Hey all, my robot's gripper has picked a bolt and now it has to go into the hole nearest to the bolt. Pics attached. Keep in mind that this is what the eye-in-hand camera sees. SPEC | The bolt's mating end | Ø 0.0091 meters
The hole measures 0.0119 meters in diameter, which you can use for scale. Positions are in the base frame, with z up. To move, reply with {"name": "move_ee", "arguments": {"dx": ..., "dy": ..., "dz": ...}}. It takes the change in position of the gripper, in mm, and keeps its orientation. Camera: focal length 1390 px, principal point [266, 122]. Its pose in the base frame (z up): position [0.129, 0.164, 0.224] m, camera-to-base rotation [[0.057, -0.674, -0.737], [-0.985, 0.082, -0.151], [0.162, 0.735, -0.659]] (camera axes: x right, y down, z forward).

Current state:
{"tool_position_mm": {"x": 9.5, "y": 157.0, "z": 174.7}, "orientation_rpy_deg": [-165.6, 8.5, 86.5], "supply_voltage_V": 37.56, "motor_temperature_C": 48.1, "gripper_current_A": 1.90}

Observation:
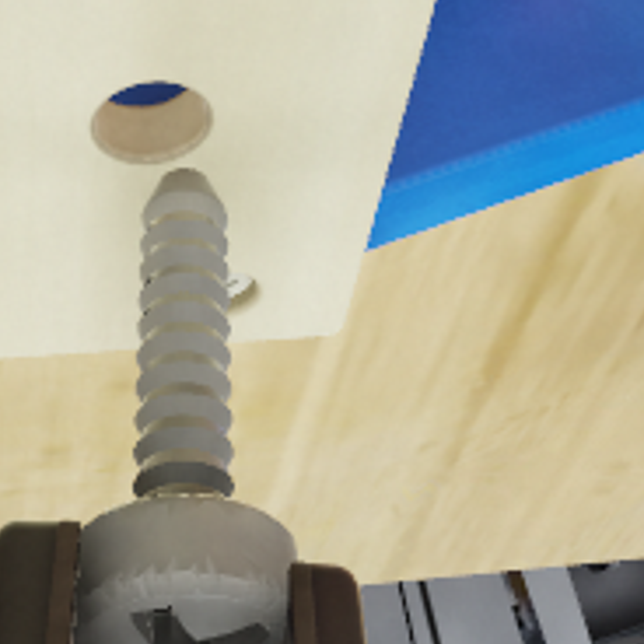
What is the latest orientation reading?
[-165.6, 8.5, 86.5]
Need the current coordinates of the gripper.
{"x": 9.5, "y": 157.0, "z": 174.7}
